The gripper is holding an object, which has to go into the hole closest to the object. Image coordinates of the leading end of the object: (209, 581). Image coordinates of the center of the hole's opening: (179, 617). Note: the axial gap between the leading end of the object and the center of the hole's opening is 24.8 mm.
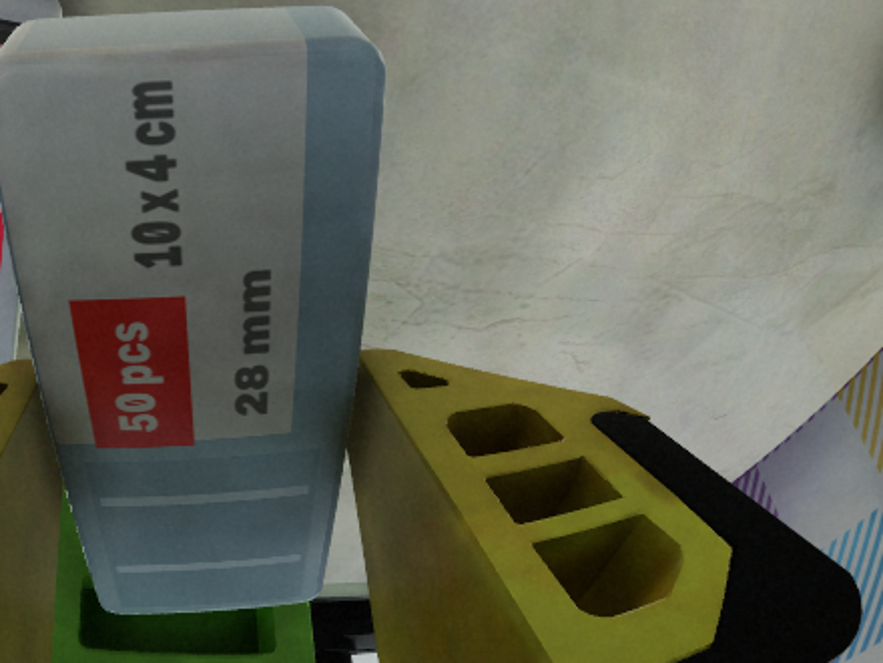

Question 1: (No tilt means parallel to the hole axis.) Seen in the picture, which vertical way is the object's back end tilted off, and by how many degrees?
Up, 13°
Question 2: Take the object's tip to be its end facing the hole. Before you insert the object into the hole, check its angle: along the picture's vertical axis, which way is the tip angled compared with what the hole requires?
Down
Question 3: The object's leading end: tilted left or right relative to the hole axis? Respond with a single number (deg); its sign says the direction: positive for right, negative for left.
15
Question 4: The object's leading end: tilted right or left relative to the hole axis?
Right
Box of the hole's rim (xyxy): [78, 573, 276, 653]
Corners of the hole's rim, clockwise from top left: (82, 573), (271, 583), (276, 653), (78, 647)
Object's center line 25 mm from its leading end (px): (205, 507)
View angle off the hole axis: 18°
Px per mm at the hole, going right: 4.8
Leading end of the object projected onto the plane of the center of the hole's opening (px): (180, 611)
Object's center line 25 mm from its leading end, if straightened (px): (250, 538)
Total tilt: 20°
